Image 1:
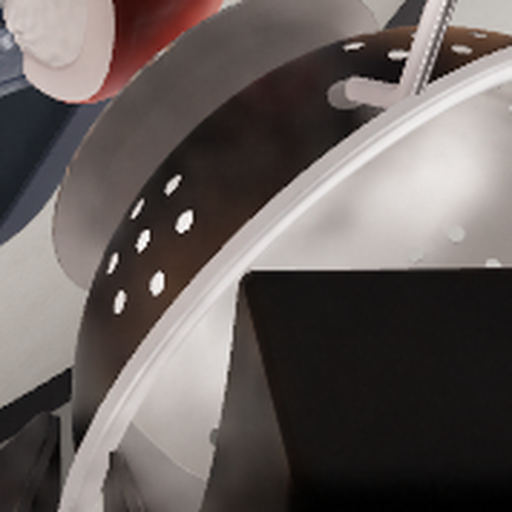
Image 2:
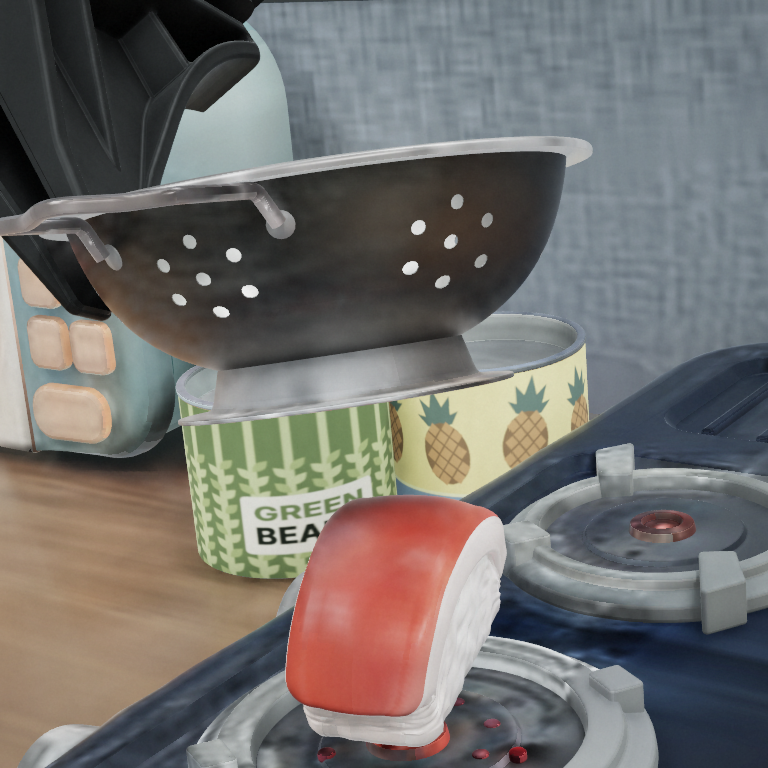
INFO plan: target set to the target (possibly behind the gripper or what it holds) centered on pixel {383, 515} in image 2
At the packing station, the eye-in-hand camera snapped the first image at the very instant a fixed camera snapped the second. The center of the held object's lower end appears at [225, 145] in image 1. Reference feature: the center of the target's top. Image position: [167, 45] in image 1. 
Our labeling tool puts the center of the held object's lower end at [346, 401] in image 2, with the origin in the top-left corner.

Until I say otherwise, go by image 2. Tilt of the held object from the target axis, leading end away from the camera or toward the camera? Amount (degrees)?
Toward, 16.2°
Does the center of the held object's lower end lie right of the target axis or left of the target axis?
Left
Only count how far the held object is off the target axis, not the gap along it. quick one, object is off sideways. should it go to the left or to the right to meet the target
to the right
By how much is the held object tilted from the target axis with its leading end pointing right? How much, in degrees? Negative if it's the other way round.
2.6
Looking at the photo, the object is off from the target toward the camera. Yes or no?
No
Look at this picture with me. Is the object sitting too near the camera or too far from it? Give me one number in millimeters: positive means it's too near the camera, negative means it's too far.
-5.7 mm
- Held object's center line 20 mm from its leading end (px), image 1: [308, 243]
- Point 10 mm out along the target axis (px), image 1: [205, 91]
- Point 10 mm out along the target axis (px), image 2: [377, 463]
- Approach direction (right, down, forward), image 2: [0.09, 0.95, 0.31]
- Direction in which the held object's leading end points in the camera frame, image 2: [0.15, 0.99, 0.03]
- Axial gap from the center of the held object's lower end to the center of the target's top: 20.1 mm
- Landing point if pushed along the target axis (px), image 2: [357, 505]
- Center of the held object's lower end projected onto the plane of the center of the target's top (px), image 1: [144, 47]
